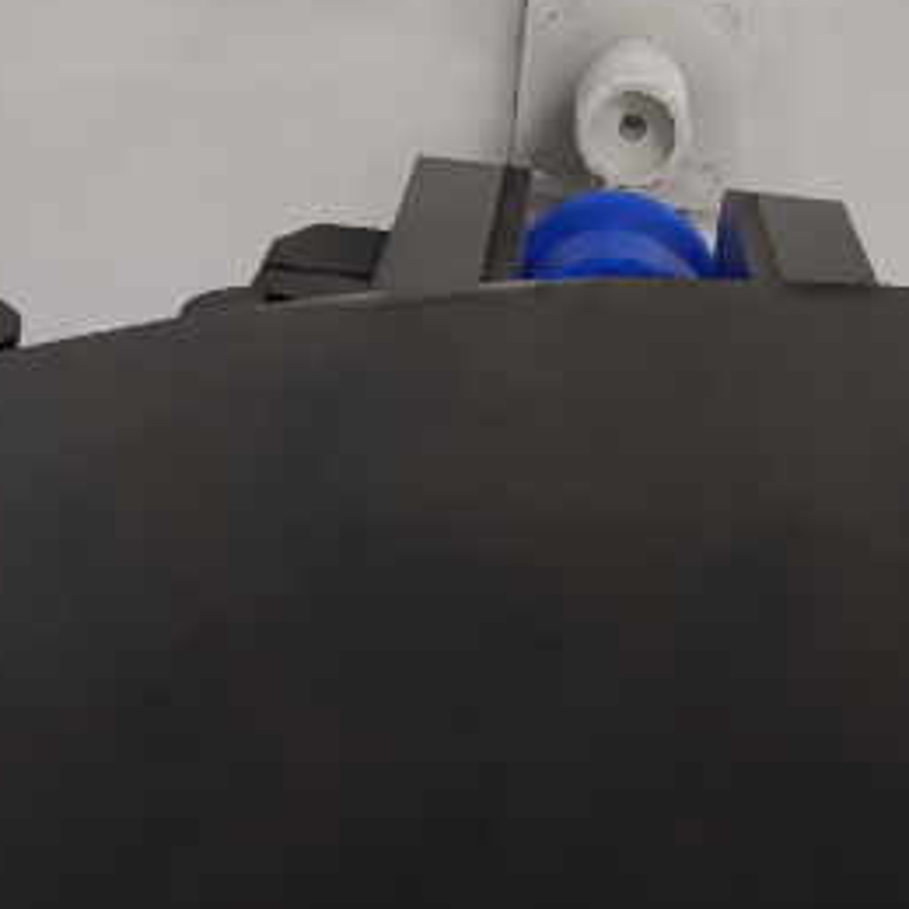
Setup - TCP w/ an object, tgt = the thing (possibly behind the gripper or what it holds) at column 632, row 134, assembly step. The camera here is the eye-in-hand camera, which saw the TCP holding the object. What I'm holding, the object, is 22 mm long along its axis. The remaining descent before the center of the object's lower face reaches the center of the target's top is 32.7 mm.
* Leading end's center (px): [610, 299]
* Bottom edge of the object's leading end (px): [610, 409]
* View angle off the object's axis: 15°
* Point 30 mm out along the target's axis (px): [635, 242]
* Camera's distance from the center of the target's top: 21.4 cm
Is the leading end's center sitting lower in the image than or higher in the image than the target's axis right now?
Lower
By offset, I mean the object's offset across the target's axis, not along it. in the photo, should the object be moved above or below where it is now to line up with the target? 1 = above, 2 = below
1
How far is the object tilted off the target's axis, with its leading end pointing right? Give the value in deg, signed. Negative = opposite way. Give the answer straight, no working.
0
